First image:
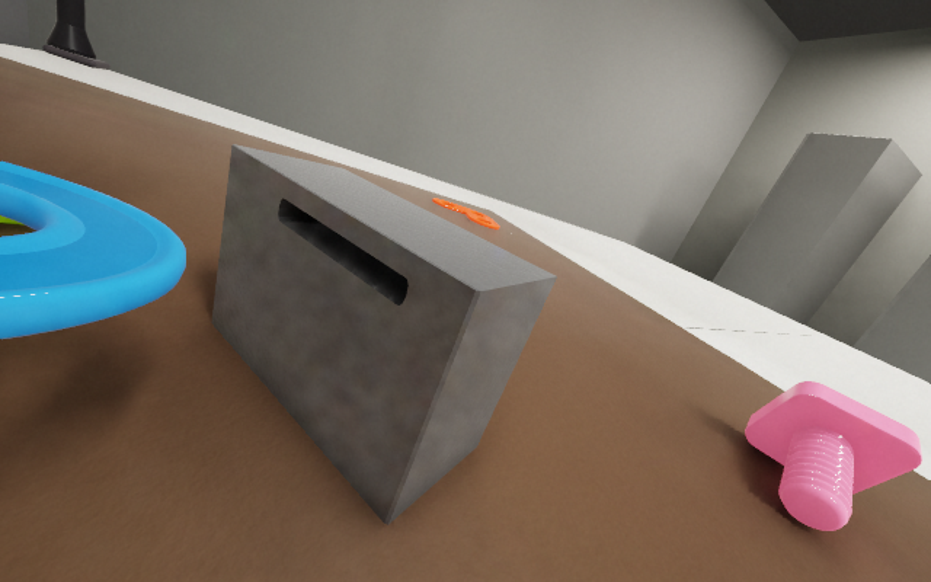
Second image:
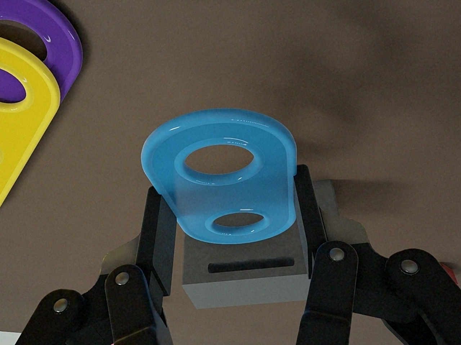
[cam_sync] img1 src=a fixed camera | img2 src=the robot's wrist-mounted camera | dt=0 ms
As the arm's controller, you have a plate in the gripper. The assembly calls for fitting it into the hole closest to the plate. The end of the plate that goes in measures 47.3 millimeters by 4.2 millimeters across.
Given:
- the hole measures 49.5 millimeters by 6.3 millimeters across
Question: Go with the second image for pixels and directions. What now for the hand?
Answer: Tilt the plate's back end 8° away from the viewer, pivoting on its leading end. Then guide it straight in.
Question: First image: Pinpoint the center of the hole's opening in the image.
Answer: (334, 245)
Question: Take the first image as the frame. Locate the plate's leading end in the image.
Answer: (175, 242)
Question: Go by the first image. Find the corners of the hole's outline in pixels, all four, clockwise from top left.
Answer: (280, 196), (410, 281), (402, 308), (276, 219)
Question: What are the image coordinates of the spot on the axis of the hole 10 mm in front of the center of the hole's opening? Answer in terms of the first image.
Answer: (293, 245)
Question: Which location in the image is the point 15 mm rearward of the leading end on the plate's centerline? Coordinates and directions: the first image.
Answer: (32, 225)
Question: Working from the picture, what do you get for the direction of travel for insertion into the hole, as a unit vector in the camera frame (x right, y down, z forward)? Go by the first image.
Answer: [0.55, -0.10, 0.83]
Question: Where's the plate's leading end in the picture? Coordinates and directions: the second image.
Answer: (245, 239)
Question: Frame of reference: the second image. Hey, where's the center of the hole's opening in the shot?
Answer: (250, 264)
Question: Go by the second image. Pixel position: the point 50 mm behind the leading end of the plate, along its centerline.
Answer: (230, 196)
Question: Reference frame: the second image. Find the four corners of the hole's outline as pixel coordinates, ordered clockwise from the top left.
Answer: (207, 263), (293, 255), (295, 265), (207, 273)
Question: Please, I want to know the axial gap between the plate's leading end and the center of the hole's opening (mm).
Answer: 30.0 mm
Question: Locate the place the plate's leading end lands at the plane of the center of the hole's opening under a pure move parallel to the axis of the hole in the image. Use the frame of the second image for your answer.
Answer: (251, 264)
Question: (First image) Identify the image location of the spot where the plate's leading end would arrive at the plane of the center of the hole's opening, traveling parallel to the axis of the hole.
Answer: (333, 243)
